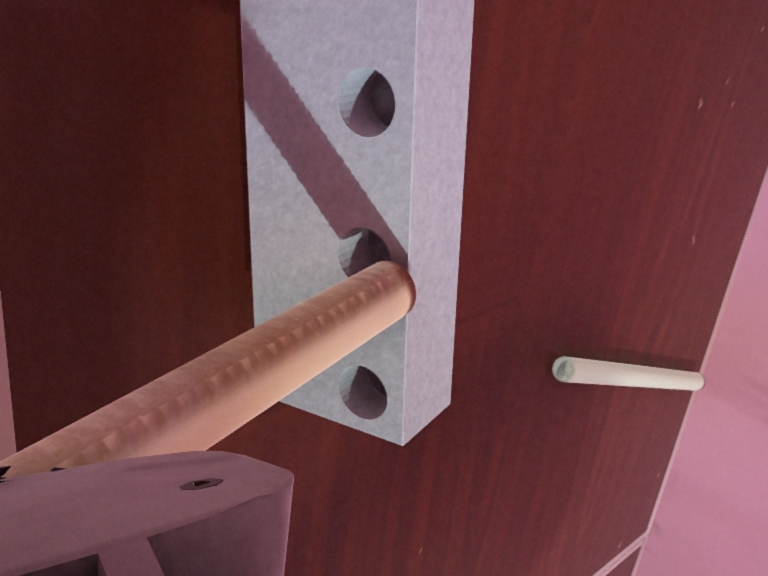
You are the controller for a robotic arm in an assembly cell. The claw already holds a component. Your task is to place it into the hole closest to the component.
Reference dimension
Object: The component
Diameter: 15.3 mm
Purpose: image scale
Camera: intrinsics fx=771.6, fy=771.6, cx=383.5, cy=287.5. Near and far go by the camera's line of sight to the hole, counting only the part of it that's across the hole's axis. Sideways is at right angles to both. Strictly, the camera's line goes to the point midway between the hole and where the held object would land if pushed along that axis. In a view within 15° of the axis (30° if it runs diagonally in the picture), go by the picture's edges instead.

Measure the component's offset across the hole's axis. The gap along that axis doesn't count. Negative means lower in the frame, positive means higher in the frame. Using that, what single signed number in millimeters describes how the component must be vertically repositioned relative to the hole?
+10 mm
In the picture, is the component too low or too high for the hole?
It's too low in the picture.
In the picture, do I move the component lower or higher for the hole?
Move it higher in the picture.
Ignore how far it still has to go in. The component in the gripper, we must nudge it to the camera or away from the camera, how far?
Away from the camera, 6 mm.
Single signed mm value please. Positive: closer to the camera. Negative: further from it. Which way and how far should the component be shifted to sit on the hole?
-6
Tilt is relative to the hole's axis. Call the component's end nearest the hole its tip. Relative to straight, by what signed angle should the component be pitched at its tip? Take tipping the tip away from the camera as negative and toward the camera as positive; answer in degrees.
+1.9°
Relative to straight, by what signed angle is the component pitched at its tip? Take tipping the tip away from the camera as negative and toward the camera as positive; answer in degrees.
-1.9°
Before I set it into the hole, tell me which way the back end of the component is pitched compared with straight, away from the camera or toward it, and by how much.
Toward the camera by 1.9°
